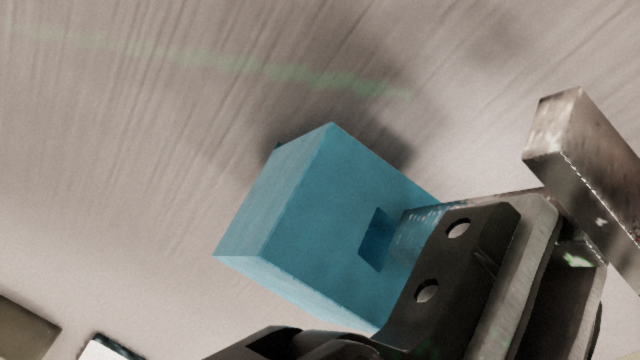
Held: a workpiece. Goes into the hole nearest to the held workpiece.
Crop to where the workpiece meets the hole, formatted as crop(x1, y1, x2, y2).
crop(330, 170, 450, 290)
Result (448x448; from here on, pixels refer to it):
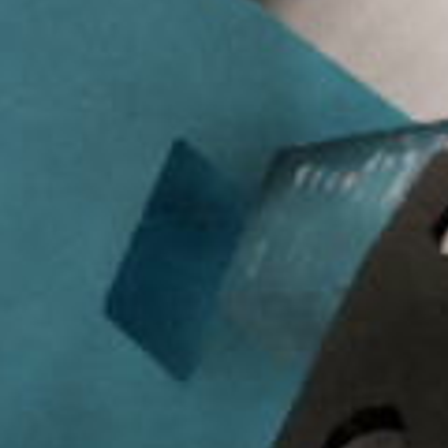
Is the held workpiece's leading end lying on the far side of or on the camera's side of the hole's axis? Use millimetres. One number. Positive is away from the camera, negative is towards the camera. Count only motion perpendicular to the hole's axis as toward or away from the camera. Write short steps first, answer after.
Leading end at [276, 258], hole at [181, 260]
Gap along the axis ≈ 5.1 mm
Pushed straight in, it lands at [238, 259]
Its miss has a component of 56.8 px away from the camera
Scale that way ≈ 11.22 px/mm
Offset = 56.8 / 11.22 = 5.1 mm
Answer: 5.1
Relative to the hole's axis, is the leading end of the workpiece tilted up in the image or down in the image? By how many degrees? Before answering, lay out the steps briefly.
Leading end at [276, 258]
10 mm back along its center line: [366, 250]
If it were straight, that would be at [358, 254]
The difference has a component of 3.3 px up in the image
At about 14.44 px/mm, that's 3.3 / 14.44 = 0.2 mm
Its back end leans asin(0.2 / 10) = 1° that way, so its leading end points down in the image
Answer: Down, 1°
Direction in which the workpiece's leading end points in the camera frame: [-0.50, 0.14, 0.86]
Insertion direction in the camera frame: [-0.43, 0.12, 0.90]
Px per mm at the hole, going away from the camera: 11.4
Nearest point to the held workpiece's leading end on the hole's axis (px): [218, 258]
